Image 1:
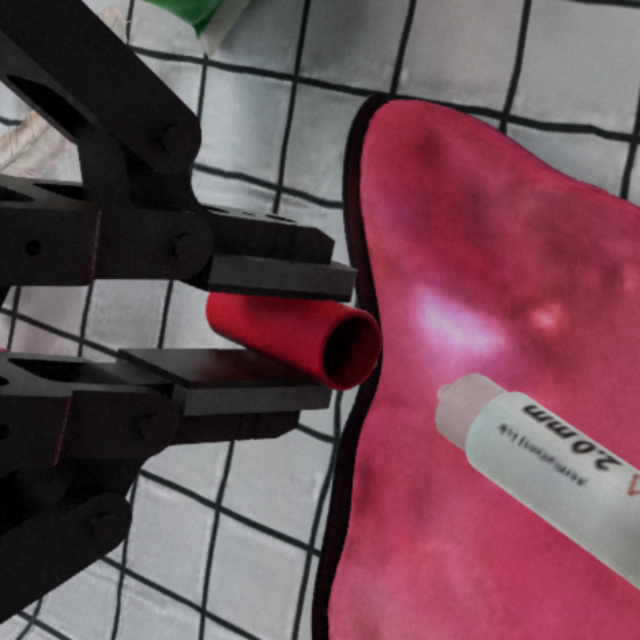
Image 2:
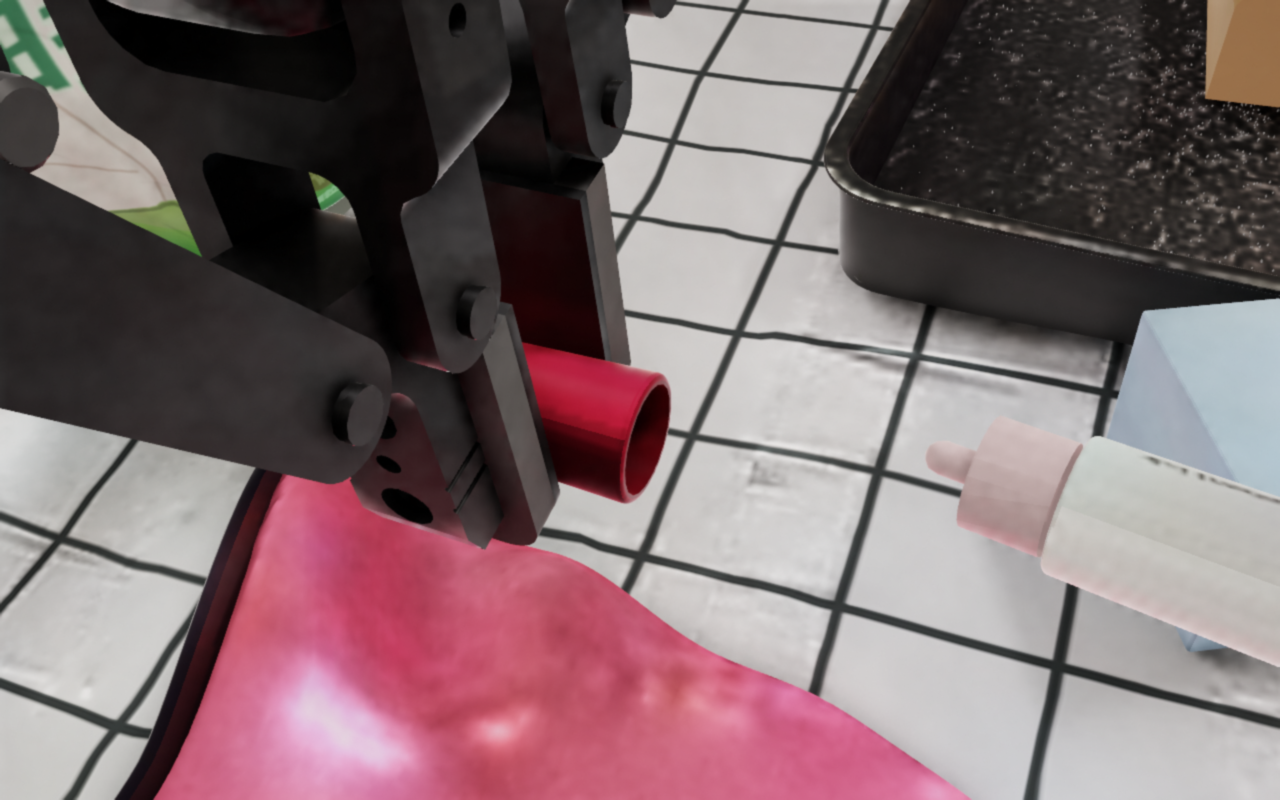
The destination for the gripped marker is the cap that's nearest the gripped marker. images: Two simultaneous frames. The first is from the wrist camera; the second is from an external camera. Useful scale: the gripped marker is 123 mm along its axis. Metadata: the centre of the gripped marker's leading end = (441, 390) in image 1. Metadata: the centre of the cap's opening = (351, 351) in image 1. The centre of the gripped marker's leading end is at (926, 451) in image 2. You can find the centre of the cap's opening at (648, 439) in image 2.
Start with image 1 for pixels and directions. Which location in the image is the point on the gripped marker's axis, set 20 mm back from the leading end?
(516, 442)
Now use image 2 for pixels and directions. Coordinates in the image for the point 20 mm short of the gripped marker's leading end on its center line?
(1114, 520)
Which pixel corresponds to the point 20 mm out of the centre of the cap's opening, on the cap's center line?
(807, 483)
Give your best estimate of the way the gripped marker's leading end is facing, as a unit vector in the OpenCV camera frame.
[-0.83, -0.33, 0.44]
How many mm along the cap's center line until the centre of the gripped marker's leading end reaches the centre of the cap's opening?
32.6 mm
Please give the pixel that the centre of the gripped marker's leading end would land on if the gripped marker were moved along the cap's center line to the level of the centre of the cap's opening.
(647, 379)
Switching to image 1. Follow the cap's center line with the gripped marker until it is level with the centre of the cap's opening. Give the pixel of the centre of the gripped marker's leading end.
(317, 340)
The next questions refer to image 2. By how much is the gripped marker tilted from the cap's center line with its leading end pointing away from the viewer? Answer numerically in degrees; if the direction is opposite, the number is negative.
+9
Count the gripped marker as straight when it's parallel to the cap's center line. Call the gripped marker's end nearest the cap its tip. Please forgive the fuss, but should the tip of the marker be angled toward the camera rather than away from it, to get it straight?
Yes
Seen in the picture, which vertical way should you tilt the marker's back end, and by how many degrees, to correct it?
Up, 6°
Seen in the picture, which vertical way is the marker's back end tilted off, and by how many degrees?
Down, 6°
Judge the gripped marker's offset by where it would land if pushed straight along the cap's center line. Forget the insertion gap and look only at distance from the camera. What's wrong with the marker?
Too close to the camera.
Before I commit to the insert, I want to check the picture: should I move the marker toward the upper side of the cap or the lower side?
Move it toward the lower side in the picture.
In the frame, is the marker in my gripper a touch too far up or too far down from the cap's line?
up
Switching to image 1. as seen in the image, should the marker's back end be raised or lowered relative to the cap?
it should be raised.
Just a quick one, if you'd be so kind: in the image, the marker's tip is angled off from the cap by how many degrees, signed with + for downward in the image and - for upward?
-10°
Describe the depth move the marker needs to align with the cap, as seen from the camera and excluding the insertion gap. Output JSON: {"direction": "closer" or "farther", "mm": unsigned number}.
{"direction": "farther", "mm": 9.3}
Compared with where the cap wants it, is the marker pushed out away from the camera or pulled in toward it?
Pulled in
